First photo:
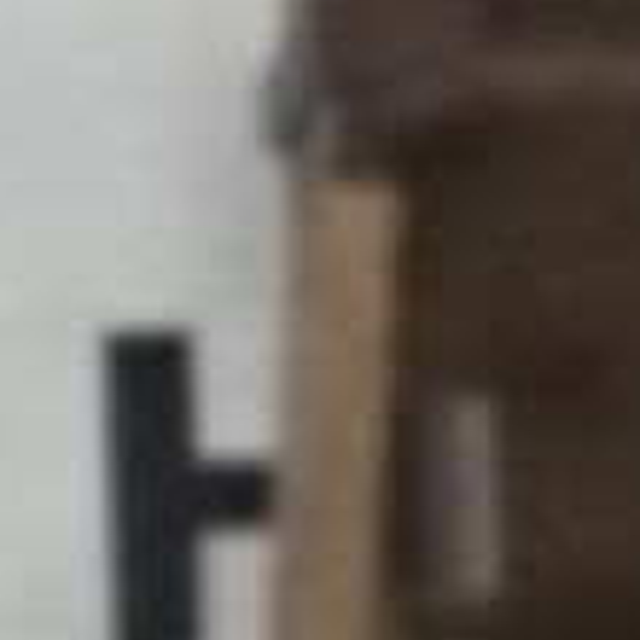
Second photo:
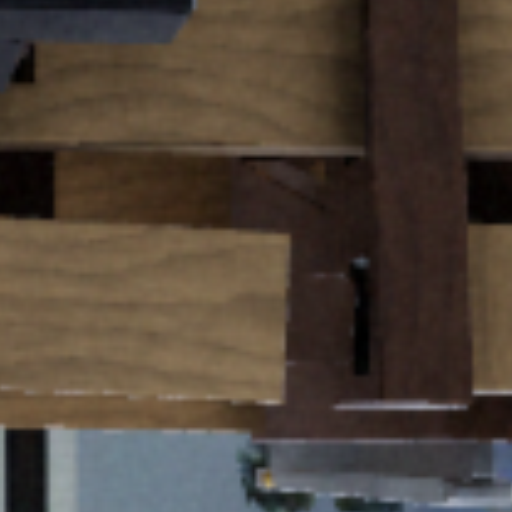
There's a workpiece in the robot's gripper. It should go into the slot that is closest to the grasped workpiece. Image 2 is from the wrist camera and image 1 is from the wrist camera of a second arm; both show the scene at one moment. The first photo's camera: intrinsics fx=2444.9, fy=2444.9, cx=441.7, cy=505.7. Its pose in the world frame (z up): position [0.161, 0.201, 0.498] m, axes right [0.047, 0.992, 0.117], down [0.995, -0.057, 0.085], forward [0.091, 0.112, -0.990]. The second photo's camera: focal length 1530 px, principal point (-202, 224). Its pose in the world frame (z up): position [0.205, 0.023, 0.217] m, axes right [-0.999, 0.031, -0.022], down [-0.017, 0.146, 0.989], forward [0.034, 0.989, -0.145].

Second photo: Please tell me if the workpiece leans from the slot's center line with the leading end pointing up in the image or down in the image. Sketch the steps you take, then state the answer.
Leading end at (349, 320)
30 mm back along its center line: (125, 309)
If it were straight, that would be at (119, 315)
The difference has a component of 6.9 px up in the image
At about 7.58 px/mm, that's 6.9 / 7.58 = 0.9 mm
Its back end leans asin(0.9 / 30) = 2° that way, so its leading end points down in the image
=> Down
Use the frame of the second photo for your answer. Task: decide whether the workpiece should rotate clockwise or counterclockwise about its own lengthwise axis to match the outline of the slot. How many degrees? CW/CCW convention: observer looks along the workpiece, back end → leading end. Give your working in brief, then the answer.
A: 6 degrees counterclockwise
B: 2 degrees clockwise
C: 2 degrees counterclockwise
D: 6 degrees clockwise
Across its leading end, its midline runs from (348, 363) to (351, 277)
Matched to the slot, that would run from (350, 363) to (349, 278)
So it's rolled about 6° clockwise
=> A
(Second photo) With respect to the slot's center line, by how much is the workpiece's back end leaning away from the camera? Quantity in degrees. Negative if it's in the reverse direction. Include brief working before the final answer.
If it were straight, the workpiece would be seen about 72° from end-on
It's seen about 66° from end-on
Its back end leans 72 - 66 = 6° toward the camera, so its leading end points away from the camera
=> -6
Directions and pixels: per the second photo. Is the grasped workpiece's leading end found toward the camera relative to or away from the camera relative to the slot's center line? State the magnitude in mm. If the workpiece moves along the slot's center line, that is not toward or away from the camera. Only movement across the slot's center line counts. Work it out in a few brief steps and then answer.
The second photo: leading end at (349, 320), slot at (359, 316)
The first photo: leading end at (346, 103), slot at (365, 85)
Let g be the gap along the axis, d the offset away from the second photo's camera, and s the offset downward in the second photo
s ≈ 0.6 mm
In the second photo it looks 1.2 mm out along the axis: 0.95 g + 0.31 d = 1.2
In the first photo it looks -2.4 mm across the axis (right is positive): 0.98 d + 0.18 s = -2.4
Solving: g = 2.1 mm, d = -2.6 mm
=> 2.6 mm toward
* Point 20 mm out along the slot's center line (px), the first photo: (373, 250)
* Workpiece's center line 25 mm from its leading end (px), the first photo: (335, 309)
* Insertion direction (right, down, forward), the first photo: [-0.05, -0.99, -0.09]
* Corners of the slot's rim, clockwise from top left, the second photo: (350, 265), (365, 260), (368, 369), (353, 372)
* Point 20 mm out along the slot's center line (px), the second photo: (207, 313)
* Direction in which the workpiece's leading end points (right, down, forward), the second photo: [1.00, 0.06, 0.07]
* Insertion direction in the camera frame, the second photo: [1.00, 0.02, -0.03]
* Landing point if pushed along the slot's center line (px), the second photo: (365, 321)
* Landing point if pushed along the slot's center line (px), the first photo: (346, 86)
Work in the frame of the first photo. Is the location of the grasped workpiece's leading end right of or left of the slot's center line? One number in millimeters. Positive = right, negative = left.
-2.4
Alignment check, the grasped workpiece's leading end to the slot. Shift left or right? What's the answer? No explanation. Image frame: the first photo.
Right
